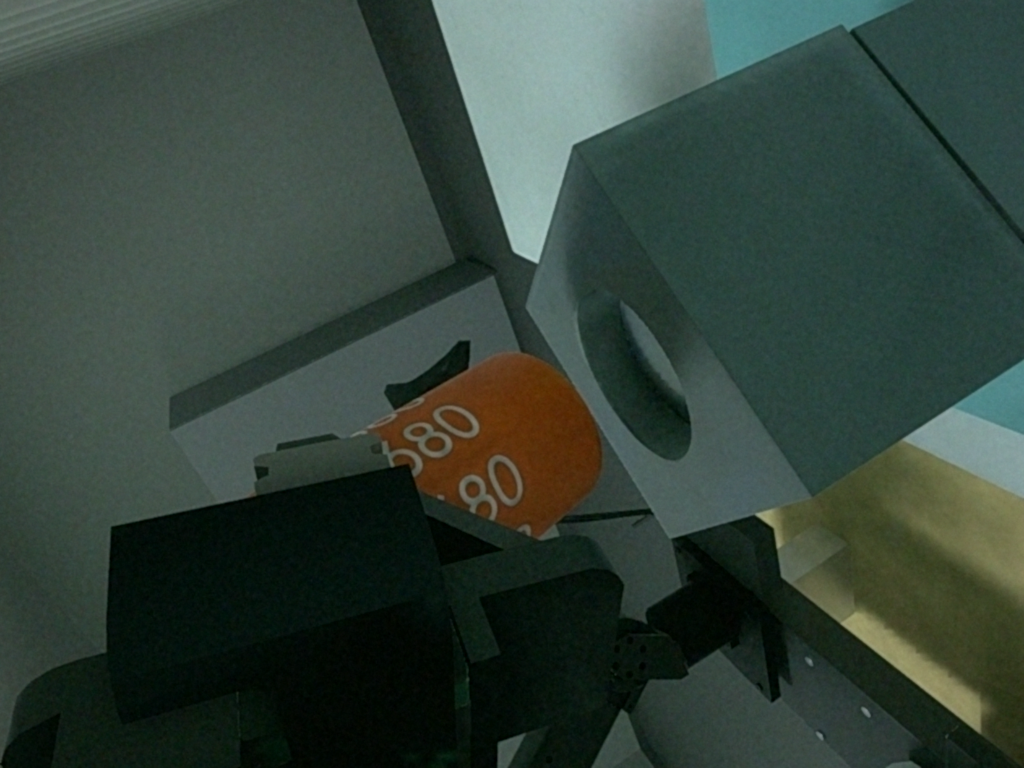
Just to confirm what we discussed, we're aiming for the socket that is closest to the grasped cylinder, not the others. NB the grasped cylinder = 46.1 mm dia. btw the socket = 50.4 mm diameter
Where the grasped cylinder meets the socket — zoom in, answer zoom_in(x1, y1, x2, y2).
zoom_in(430, 130, 850, 550)
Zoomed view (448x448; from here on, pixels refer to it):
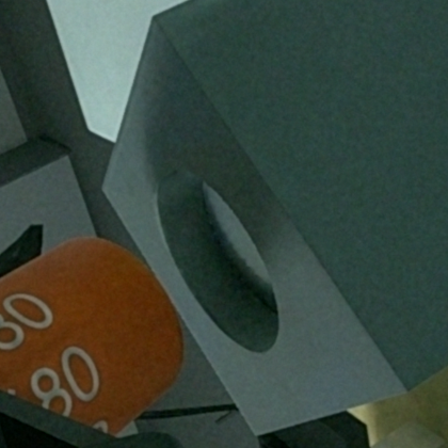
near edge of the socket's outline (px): (252, 240)
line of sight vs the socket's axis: 68 deg

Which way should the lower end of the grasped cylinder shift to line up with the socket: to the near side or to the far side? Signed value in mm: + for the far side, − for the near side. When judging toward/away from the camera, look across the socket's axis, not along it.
-10.7

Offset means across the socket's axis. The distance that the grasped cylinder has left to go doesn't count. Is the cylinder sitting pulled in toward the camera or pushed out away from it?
Pushed out away from the camera, 10.7 mm.
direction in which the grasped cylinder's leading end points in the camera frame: [0.65, -0.40, 0.64]
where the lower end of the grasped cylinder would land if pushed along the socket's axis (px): (199, 270)
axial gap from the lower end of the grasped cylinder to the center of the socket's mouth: 27.6 mm
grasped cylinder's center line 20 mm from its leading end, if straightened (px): (43, 355)
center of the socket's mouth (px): (213, 262)
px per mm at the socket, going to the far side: 1.5

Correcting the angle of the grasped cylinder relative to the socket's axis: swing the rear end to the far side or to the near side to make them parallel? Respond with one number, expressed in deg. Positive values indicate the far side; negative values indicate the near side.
26
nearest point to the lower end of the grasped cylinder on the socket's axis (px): (120, 313)
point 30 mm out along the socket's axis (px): (111, 318)
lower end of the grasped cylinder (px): (111, 318)
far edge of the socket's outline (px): (182, 279)
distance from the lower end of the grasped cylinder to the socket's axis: 10.7 mm
